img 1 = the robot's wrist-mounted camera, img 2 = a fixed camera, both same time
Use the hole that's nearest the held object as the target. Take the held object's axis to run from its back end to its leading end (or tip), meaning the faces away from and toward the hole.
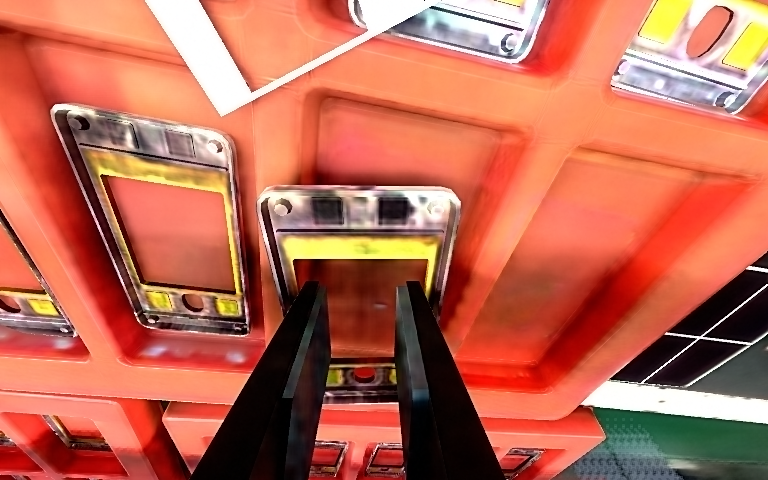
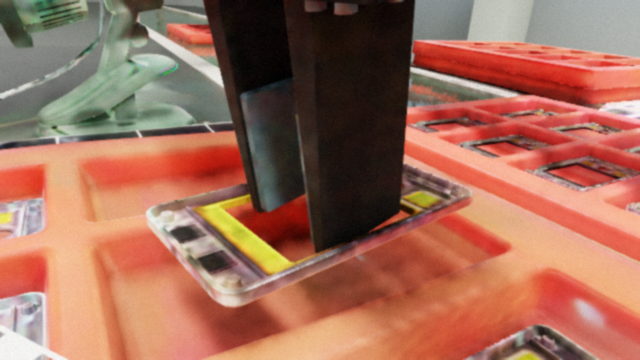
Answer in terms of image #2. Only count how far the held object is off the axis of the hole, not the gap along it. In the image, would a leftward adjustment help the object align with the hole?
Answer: Yes
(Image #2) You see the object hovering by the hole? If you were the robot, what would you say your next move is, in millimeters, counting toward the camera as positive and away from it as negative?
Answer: -4.6 mm
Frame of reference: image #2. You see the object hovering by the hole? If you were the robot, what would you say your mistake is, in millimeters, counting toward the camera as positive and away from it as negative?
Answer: +4.6 mm
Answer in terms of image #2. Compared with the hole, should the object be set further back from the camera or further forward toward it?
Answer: Further back
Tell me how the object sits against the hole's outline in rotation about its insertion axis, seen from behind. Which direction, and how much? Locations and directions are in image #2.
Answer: Counterclockwise, 9.1 degrees
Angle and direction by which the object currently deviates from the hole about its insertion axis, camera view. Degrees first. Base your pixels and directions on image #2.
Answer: 9.1° counterclockwise
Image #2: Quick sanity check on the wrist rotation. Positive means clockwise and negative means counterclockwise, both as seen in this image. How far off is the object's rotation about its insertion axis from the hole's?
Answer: -9.1°
